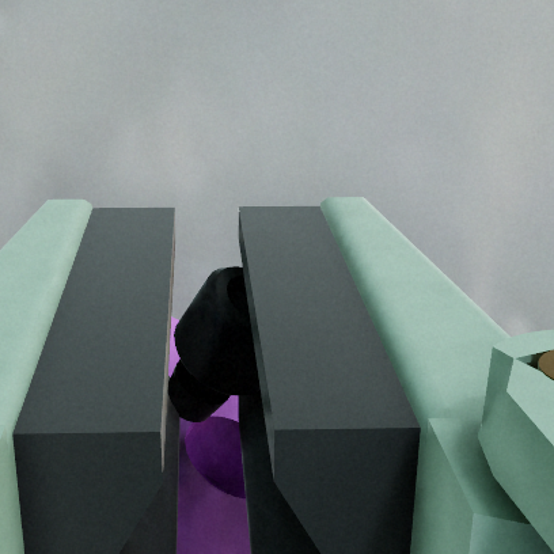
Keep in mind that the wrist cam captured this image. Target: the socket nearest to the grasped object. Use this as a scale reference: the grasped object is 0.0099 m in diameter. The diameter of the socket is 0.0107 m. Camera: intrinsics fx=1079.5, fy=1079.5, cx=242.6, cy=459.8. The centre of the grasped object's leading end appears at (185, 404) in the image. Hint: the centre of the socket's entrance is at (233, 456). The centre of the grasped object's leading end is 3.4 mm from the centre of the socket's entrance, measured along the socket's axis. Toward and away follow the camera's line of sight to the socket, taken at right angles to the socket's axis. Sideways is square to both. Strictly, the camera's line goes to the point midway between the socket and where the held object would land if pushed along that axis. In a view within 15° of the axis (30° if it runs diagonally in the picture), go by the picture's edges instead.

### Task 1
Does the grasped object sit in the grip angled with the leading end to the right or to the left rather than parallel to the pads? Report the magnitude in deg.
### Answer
28° left
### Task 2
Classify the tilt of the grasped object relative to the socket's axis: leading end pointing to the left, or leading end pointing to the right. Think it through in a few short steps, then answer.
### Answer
Leading end at (185, 404)
10 mm back along its center line: (235, 335)
If it were straight, that would be at (232, 332)
The difference has a component of 3.8 px to the right
At about 11.02 px/mm, that's 3.8 / 11.02 = 0.3 mm
Its tail end leans asin(0.3 / 10) = 2° that way, so its leading end points to the left
Answer: Left
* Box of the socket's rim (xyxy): [184, 415, 280, 499]
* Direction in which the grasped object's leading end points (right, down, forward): [-0.49, 0.60, 0.63]
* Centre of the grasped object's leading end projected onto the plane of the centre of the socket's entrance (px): (171, 426)
